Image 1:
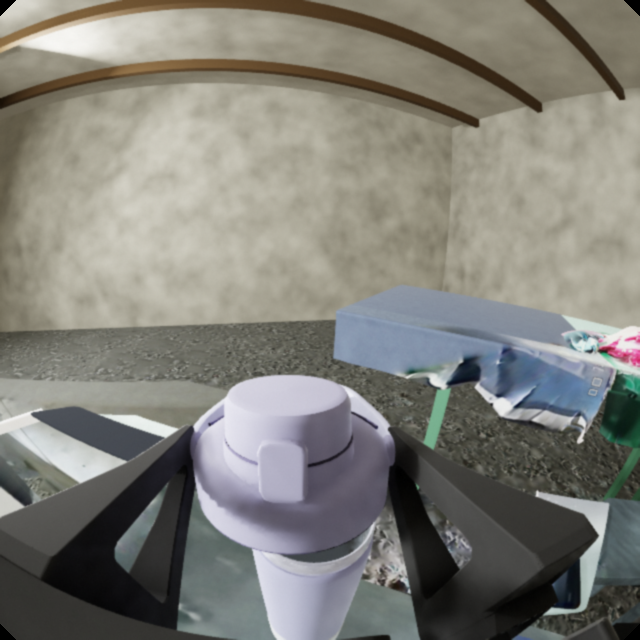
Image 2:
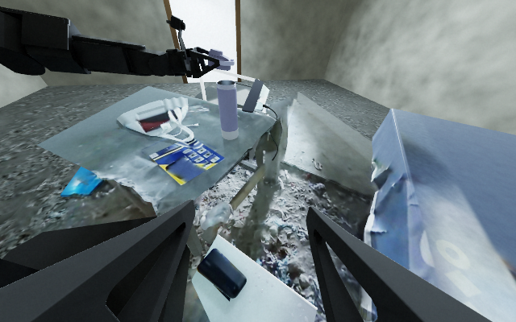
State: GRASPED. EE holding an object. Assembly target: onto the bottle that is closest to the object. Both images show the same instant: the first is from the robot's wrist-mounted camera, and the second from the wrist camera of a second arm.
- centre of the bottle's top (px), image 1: (313, 512)
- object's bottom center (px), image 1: (292, 487)
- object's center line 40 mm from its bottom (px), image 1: (289, 391)
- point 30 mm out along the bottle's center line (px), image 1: (315, 474)
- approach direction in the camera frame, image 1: [-0.05, 0.96, 0.28]
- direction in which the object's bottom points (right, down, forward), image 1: [-0.01, 0.99, 0.11]
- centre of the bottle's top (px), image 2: (226, 82)
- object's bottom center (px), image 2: (219, 67)
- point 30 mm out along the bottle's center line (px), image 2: (225, 72)
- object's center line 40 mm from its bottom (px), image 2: (220, 52)
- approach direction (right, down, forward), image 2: [-0.06, 0.75, 0.66]
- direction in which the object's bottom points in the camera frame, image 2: [-0.23, 0.75, 0.62]
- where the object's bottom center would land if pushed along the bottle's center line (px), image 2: (220, 81)
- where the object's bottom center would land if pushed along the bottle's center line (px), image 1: (292, 542)
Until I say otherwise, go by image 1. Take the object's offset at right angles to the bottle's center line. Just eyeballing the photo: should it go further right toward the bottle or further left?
It should go further right.
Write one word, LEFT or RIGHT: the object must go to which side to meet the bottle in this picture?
RIGHT
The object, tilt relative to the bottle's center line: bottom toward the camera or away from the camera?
toward
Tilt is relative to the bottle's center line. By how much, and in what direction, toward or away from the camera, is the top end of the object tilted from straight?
10° away from the camera
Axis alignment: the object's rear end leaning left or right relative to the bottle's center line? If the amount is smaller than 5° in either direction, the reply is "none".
none
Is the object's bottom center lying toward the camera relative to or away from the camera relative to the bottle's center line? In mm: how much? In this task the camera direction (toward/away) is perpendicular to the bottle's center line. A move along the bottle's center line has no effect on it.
toward, 19.4 mm
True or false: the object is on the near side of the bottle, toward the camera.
True
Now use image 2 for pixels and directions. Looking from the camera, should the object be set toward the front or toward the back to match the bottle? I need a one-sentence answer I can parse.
It should be set toward the front.
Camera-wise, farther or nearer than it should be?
Farther
